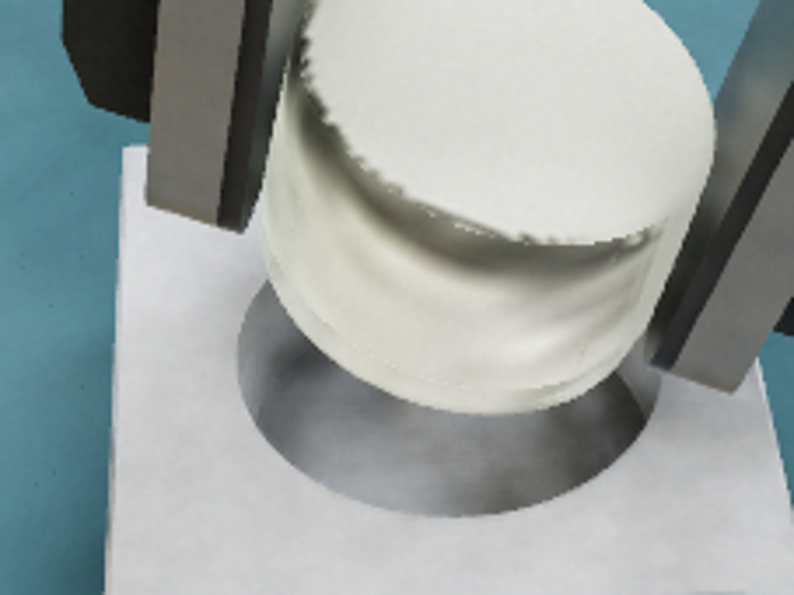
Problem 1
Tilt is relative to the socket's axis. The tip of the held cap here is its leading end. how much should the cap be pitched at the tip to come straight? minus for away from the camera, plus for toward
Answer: +5°

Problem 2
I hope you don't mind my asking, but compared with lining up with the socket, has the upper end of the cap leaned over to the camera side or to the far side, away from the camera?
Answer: Camera side

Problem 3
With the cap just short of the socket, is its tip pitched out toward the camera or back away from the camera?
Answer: Back away from the camera

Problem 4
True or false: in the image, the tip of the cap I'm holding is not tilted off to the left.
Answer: False

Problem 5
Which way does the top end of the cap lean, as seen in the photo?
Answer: Right

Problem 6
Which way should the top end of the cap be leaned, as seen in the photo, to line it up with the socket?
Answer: Left

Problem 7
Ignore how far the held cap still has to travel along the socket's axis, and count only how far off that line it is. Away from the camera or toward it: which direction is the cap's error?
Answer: Away from the camera.

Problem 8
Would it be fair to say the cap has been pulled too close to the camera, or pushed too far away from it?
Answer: pushed

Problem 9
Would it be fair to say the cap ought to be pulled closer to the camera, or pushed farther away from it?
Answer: pulled
